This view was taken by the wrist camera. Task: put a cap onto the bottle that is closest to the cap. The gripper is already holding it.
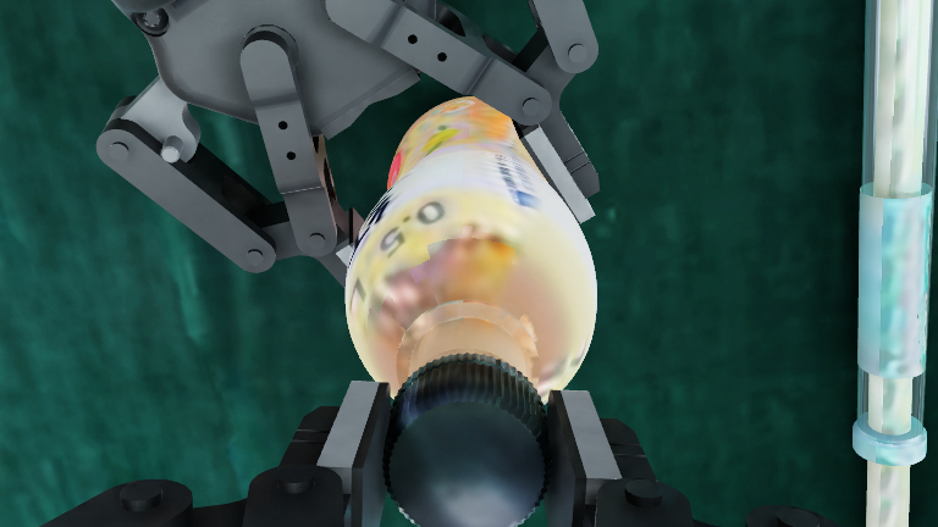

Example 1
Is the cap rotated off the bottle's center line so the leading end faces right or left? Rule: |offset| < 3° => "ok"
ok
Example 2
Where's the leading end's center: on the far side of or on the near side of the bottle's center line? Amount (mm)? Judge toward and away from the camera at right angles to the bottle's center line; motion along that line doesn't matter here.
0.3 mm to the far side
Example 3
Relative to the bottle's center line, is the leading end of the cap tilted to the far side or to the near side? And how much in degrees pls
3° to the far side
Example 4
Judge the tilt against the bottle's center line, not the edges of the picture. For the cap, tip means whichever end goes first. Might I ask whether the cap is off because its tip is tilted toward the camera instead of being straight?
No
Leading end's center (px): (467,426)
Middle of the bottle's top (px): (467,405)
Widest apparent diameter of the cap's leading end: 159 px
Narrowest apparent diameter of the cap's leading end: 143 px
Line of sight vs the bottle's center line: 29°
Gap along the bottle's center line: 7.4 mm
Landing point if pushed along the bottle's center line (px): (468,406)
